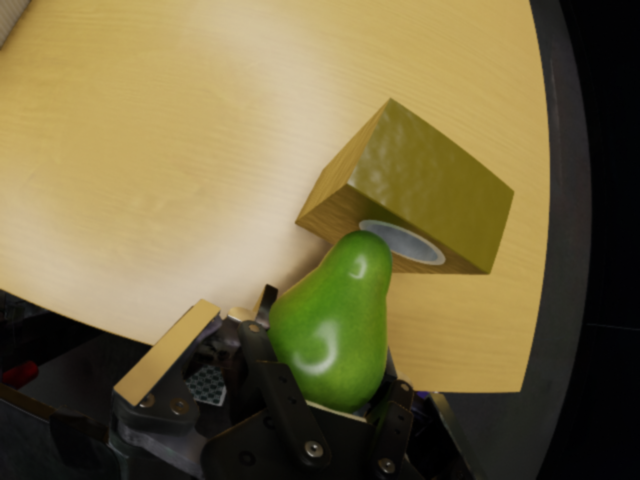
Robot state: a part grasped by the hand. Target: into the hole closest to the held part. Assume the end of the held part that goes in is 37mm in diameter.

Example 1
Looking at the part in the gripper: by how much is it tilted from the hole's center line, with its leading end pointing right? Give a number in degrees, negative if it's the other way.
-1

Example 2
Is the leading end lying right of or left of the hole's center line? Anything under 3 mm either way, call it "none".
left

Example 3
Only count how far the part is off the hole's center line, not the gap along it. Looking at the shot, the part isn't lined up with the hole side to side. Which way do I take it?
Right

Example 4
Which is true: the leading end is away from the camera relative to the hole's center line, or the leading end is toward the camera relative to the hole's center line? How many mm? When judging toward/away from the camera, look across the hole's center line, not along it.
5.2 mm away

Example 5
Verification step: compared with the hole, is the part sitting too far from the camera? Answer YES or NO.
YES

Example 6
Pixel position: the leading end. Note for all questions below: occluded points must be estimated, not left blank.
(373, 234)

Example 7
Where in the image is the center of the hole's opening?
(401, 243)

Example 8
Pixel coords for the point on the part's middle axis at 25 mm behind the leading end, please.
(353, 278)

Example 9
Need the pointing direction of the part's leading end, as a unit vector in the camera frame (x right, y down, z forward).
[0.43, -0.88, 0.20]

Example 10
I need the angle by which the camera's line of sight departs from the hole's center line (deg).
74

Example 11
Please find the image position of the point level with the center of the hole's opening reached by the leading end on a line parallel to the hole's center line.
(373, 234)

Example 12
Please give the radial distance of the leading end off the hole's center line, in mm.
15.9
